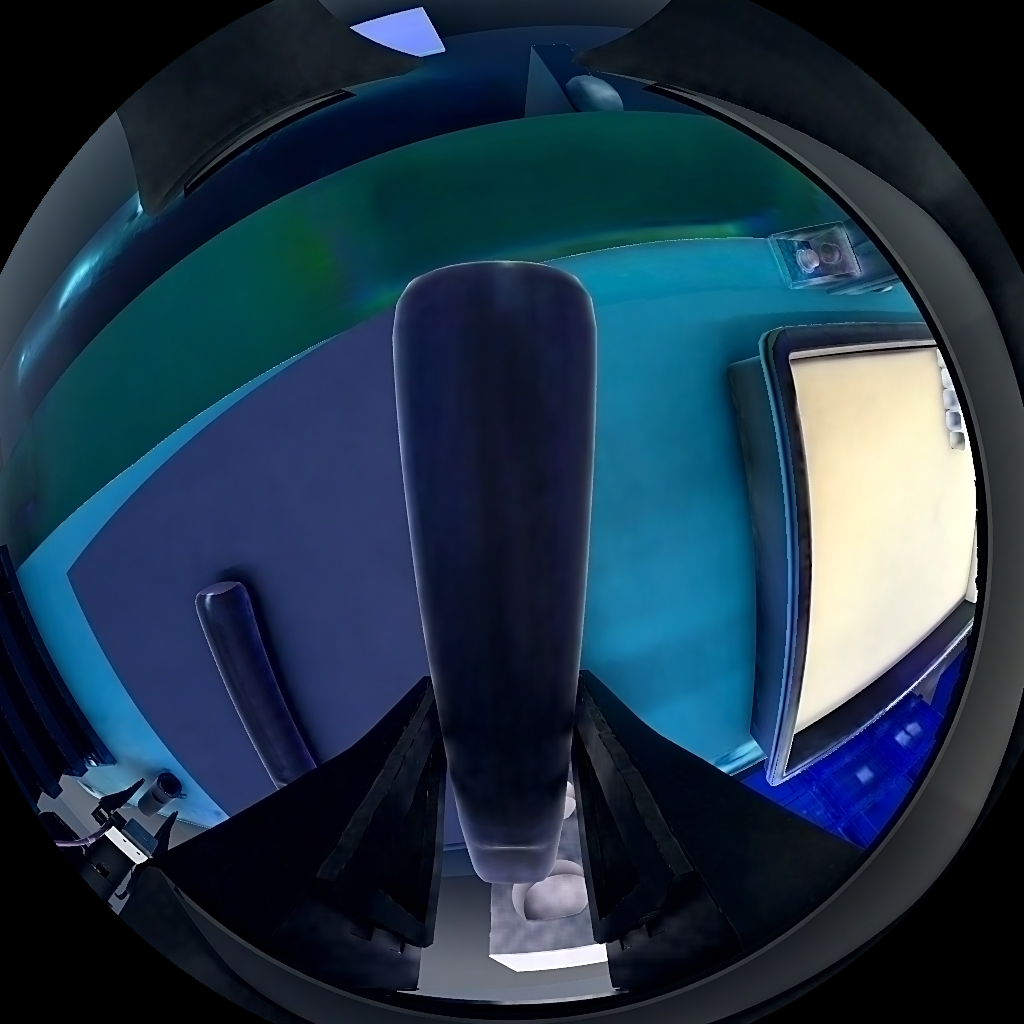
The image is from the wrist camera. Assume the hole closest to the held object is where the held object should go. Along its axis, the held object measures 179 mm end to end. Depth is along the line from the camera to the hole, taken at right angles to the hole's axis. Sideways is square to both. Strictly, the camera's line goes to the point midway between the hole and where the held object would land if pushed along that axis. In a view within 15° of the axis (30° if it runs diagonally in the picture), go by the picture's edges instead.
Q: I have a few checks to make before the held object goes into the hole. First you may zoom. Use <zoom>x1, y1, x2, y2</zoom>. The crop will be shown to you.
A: <zoom>300, 600, 680, 980</zoom>
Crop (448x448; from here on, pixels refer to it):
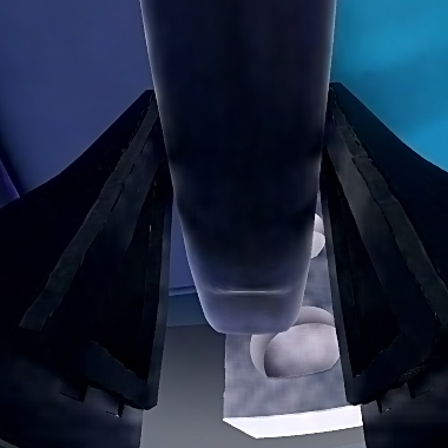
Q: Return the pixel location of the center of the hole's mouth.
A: x=295, y=343
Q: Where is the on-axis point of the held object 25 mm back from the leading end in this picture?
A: x=250, y=272
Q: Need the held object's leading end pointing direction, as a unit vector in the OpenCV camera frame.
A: [0.02, 0.95, 0.31]
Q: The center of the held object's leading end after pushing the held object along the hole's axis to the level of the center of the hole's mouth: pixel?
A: x=272, y=328
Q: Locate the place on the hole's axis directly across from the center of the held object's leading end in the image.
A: x=277, y=316
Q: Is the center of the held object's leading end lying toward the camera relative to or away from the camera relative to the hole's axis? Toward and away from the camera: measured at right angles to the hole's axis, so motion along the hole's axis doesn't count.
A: away
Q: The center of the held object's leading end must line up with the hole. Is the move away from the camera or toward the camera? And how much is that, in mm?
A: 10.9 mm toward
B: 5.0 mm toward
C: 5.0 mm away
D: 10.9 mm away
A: A
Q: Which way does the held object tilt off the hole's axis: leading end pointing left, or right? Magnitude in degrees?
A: 10 deg left
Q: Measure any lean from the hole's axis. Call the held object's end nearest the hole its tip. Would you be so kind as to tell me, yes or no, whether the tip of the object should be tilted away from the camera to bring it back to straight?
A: No
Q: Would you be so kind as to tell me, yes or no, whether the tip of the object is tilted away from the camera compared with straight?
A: Yes
